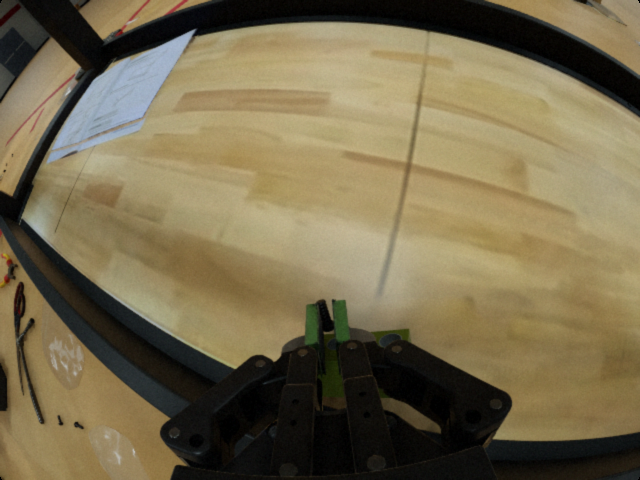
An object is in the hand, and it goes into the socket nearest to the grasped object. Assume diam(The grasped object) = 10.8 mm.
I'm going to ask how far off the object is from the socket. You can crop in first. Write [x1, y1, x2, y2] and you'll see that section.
[300, 280, 400, 380]
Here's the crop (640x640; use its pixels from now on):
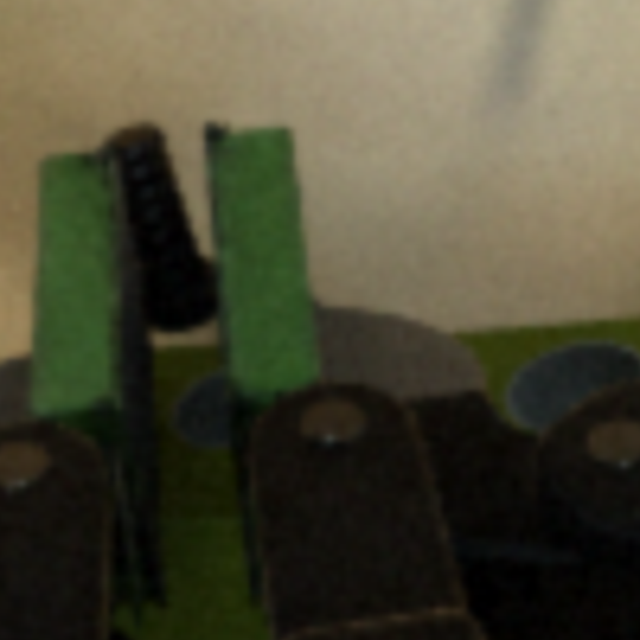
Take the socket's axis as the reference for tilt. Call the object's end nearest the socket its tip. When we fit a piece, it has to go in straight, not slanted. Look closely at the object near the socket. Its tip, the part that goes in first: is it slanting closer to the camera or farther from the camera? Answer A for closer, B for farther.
A
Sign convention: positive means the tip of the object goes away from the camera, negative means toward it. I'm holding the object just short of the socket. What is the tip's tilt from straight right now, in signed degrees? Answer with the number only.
-5
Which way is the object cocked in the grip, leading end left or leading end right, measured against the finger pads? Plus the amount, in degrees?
9° right
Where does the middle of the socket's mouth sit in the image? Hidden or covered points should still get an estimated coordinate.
(239, 403)
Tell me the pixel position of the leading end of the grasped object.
(188, 318)
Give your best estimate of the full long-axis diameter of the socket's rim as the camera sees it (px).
132
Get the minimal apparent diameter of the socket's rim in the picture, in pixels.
73
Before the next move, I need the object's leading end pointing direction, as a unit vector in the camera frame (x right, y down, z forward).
[0.28, 0.95, 0.14]
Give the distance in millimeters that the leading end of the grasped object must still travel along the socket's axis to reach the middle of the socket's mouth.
10.9 mm
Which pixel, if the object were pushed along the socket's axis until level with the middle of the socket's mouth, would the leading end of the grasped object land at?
(217, 407)
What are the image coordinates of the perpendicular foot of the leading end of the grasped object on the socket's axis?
(211, 314)
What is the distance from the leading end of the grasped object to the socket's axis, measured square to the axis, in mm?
2.2
